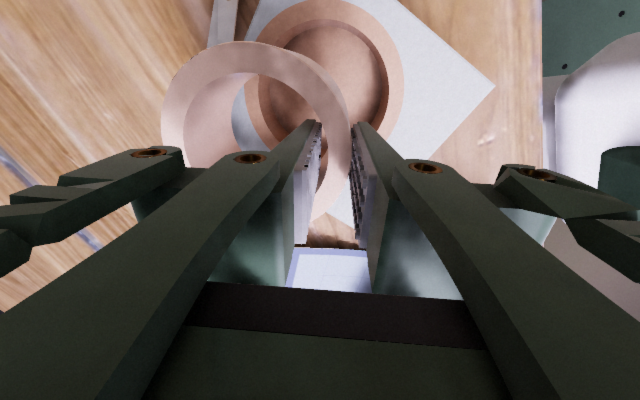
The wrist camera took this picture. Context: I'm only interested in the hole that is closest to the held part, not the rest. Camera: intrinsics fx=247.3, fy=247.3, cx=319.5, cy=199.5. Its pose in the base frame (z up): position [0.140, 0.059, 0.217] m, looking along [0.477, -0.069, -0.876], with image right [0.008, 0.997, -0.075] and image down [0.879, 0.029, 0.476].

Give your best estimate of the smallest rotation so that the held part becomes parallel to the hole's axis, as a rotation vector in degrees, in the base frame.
[0, 0, 0]
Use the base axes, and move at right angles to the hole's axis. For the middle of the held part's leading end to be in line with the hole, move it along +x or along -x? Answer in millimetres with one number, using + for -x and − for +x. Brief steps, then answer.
Move right ≈ 22.8 mm, along [0.01, 1.00, 0.00]
Move down in the image ≈ -13.8 mm, along [1.00, -0.01, 0.00]
x: 22.8 × 0.01 + -13.8 × 1.0 = -13.6 mm
Answer: +13.6
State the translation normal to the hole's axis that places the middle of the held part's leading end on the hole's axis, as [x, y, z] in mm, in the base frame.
[-13.7, 22.9, 0.0]
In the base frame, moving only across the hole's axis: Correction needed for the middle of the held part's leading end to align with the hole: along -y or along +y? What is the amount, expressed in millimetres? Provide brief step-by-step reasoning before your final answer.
Move right ≈ 22.8 mm, along [0.01, 1.00, 0.00]
Move down in the image ≈ -13.8 mm, along [1.00, -0.01, 0.00]
y: 22.8 × 1.0 + -13.8 × -0.01 = 22.9 mm
Answer: 22.9 mm +y
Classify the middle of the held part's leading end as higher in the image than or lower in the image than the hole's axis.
lower
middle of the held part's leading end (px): (281, 127)
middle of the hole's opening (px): (322, 98)
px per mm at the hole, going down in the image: 1.7
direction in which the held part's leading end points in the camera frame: [0.08, -0.48, 0.88]
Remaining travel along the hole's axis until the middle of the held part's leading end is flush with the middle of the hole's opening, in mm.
Hard to tell from nearly end-on: probably 11 to 29 mm. A side view would help.
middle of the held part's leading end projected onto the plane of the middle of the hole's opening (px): (287, 121)
